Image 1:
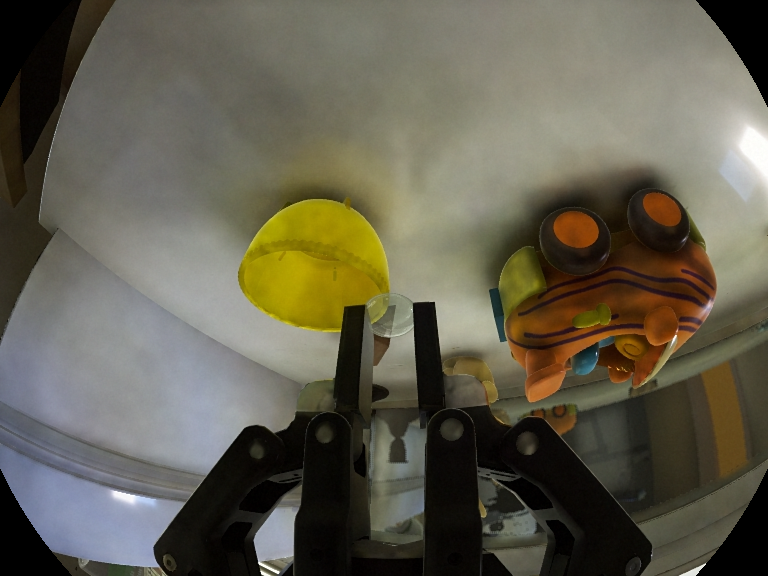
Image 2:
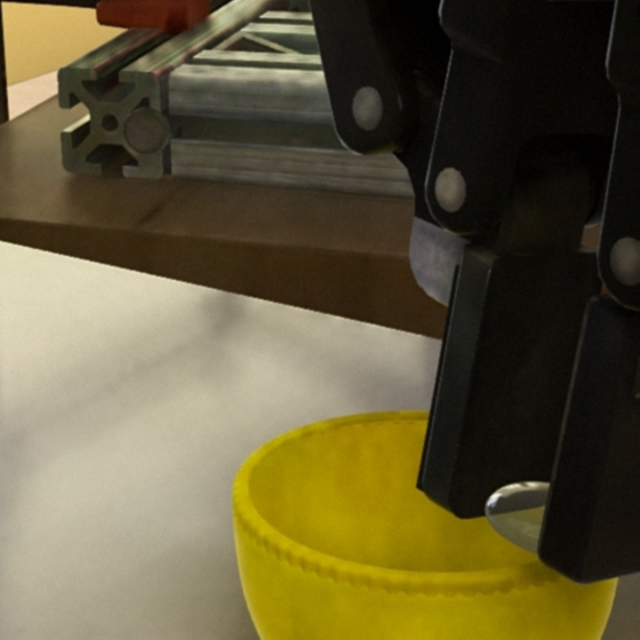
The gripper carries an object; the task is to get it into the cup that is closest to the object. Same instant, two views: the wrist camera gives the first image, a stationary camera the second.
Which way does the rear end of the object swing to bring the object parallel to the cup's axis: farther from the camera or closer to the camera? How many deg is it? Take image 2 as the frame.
9° closer
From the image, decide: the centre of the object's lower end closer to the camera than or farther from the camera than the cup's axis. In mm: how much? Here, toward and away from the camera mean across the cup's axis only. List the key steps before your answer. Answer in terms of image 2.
Image 2: leading end at (553, 542), cup at (425, 485)
Image 1: leading end at (390, 311), cup at (311, 298)
Let g be the gap along the axis, d the offset away from image 2's camera, and s the offset to the right in image 2
s ≈ 18.1 mm
In image 2 it looks -6.9 mm out along the axis: 0.9 g + 0.43 d - 0.01 s = -6.9
In image 1 it looks 28.0 mm across the axis (right is positive): -0.94 d + 0.34 s = 28.0
Solving: g = 3.6 mm, d = -23.2 mm
Answer: 23.2 mm closer
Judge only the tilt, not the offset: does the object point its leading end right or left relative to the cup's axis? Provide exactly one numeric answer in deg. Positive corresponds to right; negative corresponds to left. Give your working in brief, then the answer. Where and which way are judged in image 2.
Leading end at (553, 542)
10 mm back along its center line: (572, 474)
If it were straight, that would be at (555, 476)
The difference has a component of 17.3 px right
At about 7.64 px/mm, that's 17.3 / 7.64 = 2.3 mm
Its rear end leans asin(2.3 / 10) = 13° that way, so its leading end points left
Answer: -13
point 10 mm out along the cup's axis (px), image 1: (306, 322)
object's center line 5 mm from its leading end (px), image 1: (389, 321)
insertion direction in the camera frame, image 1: [0.05, -0.83, 0.56]
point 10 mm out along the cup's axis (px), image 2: (426, 424)
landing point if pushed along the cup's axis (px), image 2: (552, 567)
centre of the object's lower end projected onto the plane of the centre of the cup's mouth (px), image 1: (390, 302)
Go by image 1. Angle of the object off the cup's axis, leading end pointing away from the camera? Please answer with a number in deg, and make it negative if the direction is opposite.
16
